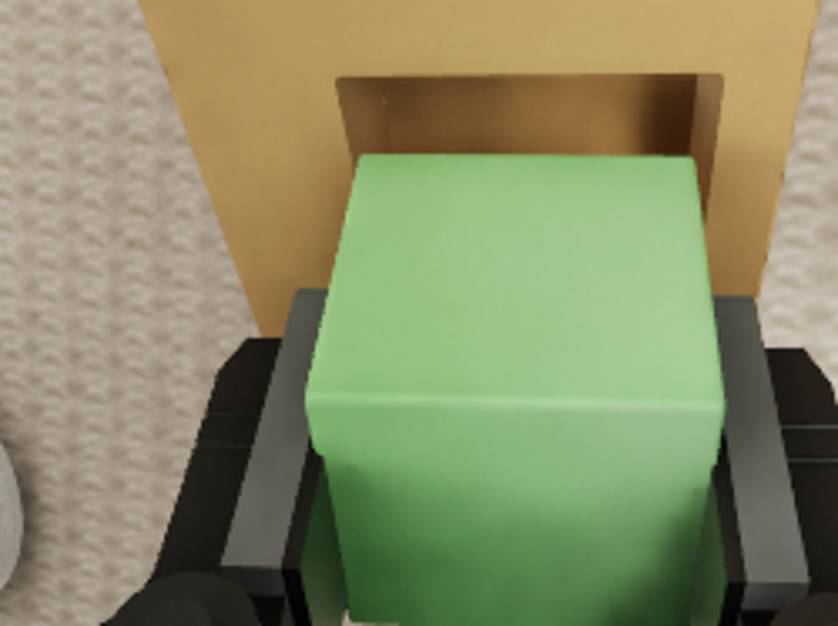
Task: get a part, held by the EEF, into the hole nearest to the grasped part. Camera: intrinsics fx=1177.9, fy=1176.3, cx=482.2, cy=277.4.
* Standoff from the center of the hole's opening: 7.6 mm
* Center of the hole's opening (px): (532, 204)
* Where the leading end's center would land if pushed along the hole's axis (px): (528, 226)
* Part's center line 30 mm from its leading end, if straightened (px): (517, 508)
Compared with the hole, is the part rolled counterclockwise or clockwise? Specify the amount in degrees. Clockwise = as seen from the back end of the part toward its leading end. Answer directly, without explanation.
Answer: Clockwise, 1°
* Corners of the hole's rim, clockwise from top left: (333, 76), (725, 72), (694, 308), (382, 306)
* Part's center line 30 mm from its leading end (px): (517, 479)
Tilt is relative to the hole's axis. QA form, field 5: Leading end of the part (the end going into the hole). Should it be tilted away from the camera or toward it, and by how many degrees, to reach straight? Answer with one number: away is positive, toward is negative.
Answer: -10°
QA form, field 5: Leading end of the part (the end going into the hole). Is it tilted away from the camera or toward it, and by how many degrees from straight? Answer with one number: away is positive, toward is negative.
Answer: 10°
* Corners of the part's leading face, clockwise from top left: (358, 150), (695, 152), (670, 383), (387, 378)
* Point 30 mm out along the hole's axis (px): (524, 423)
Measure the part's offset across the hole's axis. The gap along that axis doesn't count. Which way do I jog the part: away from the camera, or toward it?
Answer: toward
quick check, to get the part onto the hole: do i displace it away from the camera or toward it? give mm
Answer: toward the camera, 4.1 mm
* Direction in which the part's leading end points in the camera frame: [0.06, -0.67, 0.74]
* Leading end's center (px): (526, 276)
